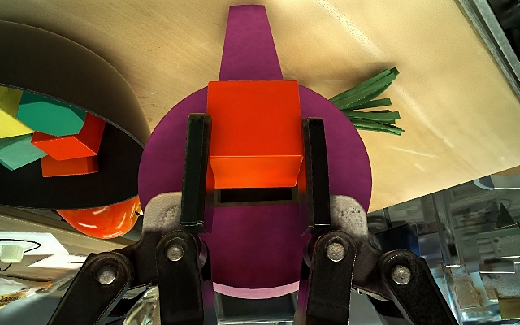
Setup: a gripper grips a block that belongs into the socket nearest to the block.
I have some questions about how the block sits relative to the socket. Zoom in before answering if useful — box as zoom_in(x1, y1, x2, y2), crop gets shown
zoom_in(170, 50, 350, 230)
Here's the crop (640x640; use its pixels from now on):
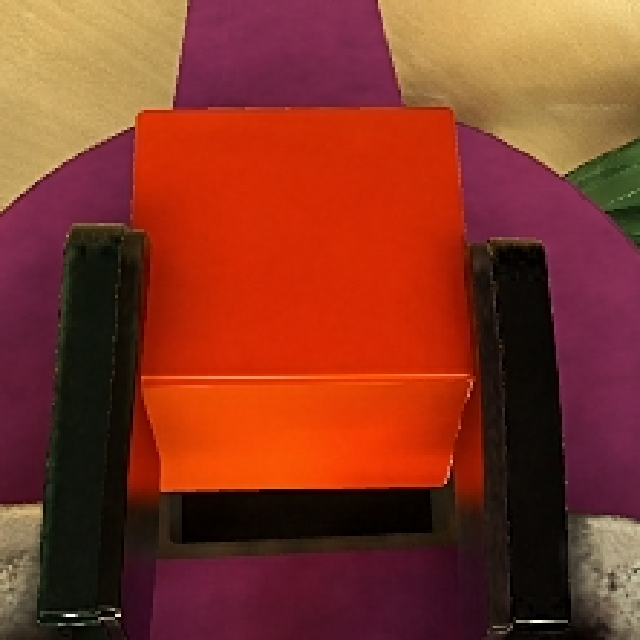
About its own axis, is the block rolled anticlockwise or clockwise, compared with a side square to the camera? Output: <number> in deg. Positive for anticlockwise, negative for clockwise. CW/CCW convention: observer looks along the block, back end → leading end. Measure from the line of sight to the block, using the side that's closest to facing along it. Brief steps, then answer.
Across its leading end, its midline runs from (157,366) to (438,362)
Square to the camera, that would run from (157,364) to (438,365)
So it's rolled about 1° anticlockwise
Answer: 1
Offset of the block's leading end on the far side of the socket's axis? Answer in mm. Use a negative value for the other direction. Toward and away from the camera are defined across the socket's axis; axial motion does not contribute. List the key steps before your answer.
Leading end at (298,364), socket at (303,414)
Gap along the axis ≈ 16.6 mm
Pushed straight in, it lands at (299,427)
Its miss has a component of 13.2 px nearer to the camera
Scale that way ≈ 7.07 px/mm
Offset = 13.2 / 7.07 = 1.9 mm
Answer: -1.9
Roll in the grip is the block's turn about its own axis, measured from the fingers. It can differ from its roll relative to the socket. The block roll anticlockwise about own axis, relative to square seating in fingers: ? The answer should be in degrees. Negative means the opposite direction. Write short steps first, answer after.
Across its leading end, its midline runs from (157,366) to (438,362)
Square in the fingers, that would run from (157,363) to (438,366)
So it's rolled about 2° anticlockwise
Answer: 2
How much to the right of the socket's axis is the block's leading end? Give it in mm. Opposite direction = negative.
-0.6
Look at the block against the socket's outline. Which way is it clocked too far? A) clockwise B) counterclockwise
A
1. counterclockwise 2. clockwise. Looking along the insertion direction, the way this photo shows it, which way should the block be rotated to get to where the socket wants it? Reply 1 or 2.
1
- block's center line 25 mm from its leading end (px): (298,246)
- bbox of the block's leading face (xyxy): [153, 247, 447, 494]
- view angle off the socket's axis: 26°
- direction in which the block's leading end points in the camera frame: [-0.02, 0.44, 0.90]
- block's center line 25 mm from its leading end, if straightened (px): (296,242)
